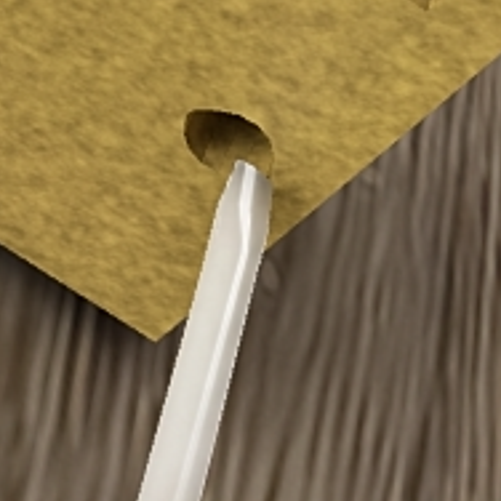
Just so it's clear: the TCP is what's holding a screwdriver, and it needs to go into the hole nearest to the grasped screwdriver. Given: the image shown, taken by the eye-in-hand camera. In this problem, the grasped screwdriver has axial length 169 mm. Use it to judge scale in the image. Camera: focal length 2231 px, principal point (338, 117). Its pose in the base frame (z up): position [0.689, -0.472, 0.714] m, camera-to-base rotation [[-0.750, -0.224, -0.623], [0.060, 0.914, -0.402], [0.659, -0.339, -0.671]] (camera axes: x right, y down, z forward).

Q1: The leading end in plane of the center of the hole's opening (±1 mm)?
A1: Yes
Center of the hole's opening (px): (228, 144)
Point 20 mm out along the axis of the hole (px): (158, 299)
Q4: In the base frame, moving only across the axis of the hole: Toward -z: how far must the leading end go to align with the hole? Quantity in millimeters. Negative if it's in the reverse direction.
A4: 0.2
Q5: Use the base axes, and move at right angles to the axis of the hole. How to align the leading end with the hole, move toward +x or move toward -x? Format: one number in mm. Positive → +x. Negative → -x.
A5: 3.4
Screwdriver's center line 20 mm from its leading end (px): (218, 314)
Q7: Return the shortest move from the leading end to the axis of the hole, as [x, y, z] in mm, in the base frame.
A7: [3.4, -1.8, -0.2]
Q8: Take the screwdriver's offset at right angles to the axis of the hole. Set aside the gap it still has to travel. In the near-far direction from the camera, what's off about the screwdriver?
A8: It's too far from the camera.
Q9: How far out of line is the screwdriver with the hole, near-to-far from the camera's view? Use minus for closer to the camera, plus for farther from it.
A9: +1.5 mm
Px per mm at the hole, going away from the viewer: 6.3
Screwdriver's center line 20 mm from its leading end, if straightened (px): (186, 329)
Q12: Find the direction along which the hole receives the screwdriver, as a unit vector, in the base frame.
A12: [-0.46, -0.89, 0.00]
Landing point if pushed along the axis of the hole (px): (257, 167)
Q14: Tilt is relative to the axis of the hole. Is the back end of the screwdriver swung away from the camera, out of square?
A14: No
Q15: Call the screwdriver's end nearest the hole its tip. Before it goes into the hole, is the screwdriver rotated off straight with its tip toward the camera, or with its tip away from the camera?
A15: It's rotated with its tip away from the camera.
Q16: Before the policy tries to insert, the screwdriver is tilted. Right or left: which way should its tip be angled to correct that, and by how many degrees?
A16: Right, 6 degrees
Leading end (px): (255, 173)
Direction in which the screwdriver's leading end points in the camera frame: [0.14, -0.62, 0.77]
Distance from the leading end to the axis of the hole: 3.8 mm
